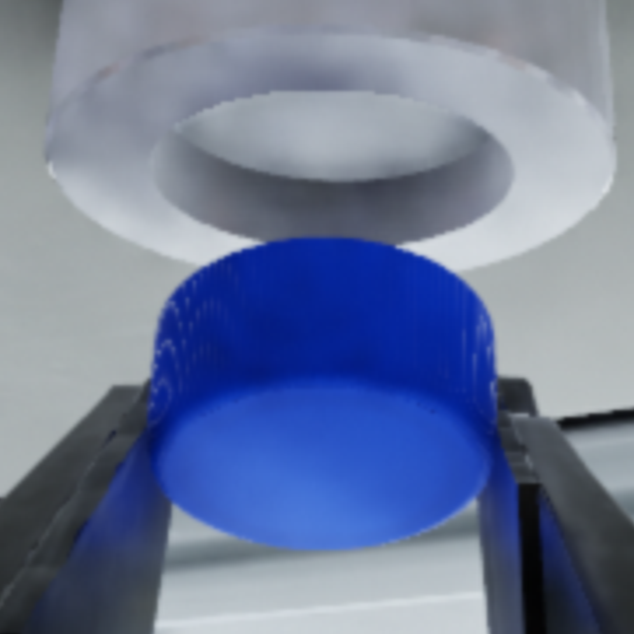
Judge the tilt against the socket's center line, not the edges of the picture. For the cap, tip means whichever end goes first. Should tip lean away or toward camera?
toward

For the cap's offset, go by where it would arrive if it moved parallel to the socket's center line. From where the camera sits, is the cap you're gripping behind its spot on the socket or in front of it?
Behind

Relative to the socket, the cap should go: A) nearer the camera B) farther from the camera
A
